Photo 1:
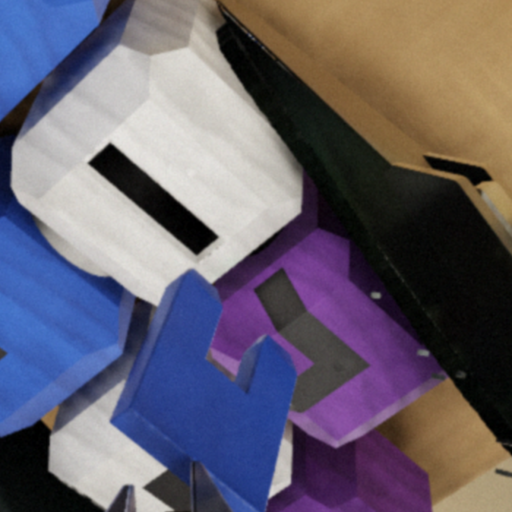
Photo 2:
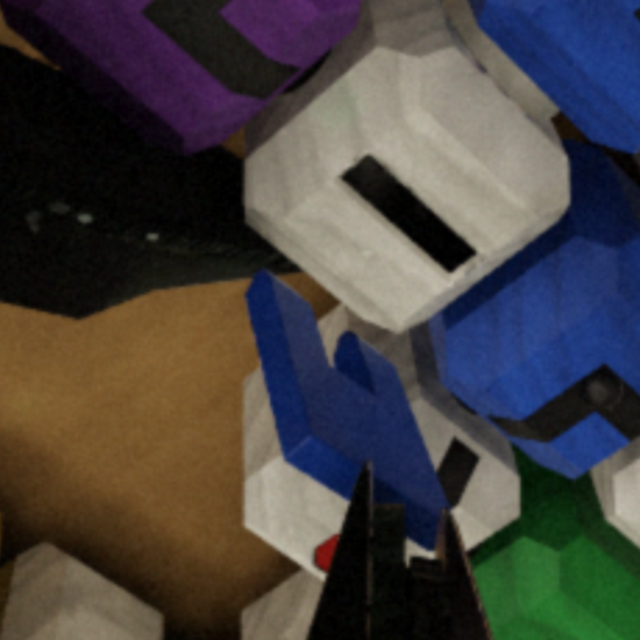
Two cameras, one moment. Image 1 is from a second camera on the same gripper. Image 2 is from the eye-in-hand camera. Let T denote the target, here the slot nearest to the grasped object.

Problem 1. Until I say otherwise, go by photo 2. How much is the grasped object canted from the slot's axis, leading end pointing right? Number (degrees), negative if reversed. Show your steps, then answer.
Leading end at [315, 312]
20 mm back along its center line: [367, 475]
If it were straight, that would be at [329, 483]
The difference has a component of 38.1 px right
At about 13.68 px/mm, that's 38.1 / 13.68 = 2.8 mm
Its rear end leans asin(2.8 / 20) = 8° that way, so its leading end points left
=> -8
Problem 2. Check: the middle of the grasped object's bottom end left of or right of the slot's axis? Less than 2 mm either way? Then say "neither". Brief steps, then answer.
Leading end at [315, 312], slot at [410, 218]
Gap along the axis ≈ 17.7 mm
Pushed straight in, it lands at [305, 201]
Its miss has a component of 101.2 px left
Scale that way ≈ 10.0 px/mm
Offset = 101.2 / 10.0 = 10.1 mm
=> Left
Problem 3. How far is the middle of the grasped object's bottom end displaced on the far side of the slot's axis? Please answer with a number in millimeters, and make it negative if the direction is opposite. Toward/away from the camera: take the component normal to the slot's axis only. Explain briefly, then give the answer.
Photo 2: leading end at [315, 312], slot at [410, 218]
Photo 1: leading end at [238, 313], slot at [154, 203]
Let g be the gap along the axis, d the offset away from photo 2's camera, and s the offset to the right in photo 2
s ≈ -10.1 mm
In photo 2 it looks 6.3 mm out along the axis: 0.57 g + 0.82 d + 0.06 s = 6.3
In photo 1 it looks 8.9 mm out along the axis: 0.52 g - 0.78 d + 0.34 s = 8.9
Solving: g = 17.8 mm, d = -3.9 mm
=> -3.9
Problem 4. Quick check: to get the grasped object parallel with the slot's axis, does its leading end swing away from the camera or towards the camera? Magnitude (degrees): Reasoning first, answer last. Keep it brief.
If it were straight, the grasped object would be seen about 38° from end-on
It's seen about 38° from end-on
Its rear end leans 38 - 38 = 0°
=> 0°
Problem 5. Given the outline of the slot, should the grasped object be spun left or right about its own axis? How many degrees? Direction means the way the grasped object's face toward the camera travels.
1° right
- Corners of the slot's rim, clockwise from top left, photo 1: [86, 165], [109, 144], [219, 239], [195, 258]
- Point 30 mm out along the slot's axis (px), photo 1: [114, 371]
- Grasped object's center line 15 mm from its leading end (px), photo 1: [206, 413]
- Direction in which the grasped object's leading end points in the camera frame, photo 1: [0.14, -0.57, 0.81]
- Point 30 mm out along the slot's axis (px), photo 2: [455, 428]
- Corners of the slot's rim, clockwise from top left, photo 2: [340, 180], [369, 156], [478, 254], [450, 276]
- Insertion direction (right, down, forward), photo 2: [-0.05, -0.50, 0.87]
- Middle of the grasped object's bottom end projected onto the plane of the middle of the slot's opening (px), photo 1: [248, 222]
